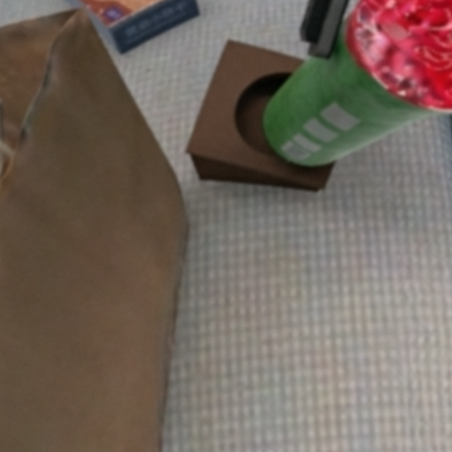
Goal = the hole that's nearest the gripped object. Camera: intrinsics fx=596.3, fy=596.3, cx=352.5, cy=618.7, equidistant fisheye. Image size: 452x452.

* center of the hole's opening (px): (283, 114)
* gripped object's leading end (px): (308, 124)
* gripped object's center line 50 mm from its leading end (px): (328, 110)
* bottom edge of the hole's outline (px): (284, 158)

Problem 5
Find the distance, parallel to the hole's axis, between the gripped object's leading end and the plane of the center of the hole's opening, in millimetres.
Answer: Unclear from nearly end-on: about 0 to 39 mm. A side view would settle it.
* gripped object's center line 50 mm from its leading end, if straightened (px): (317, 119)
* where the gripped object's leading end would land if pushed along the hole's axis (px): (307, 126)

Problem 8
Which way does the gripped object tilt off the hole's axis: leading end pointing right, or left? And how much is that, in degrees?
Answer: left, 8°

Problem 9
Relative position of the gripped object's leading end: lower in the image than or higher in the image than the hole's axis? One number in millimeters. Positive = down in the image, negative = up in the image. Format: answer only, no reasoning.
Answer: 10.0

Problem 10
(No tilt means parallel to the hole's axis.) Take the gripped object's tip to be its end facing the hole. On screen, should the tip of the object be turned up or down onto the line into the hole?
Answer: up

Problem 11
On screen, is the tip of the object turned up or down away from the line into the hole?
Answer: down

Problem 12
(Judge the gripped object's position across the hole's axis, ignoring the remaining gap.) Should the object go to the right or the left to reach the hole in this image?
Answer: The left

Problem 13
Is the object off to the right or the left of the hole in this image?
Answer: The right
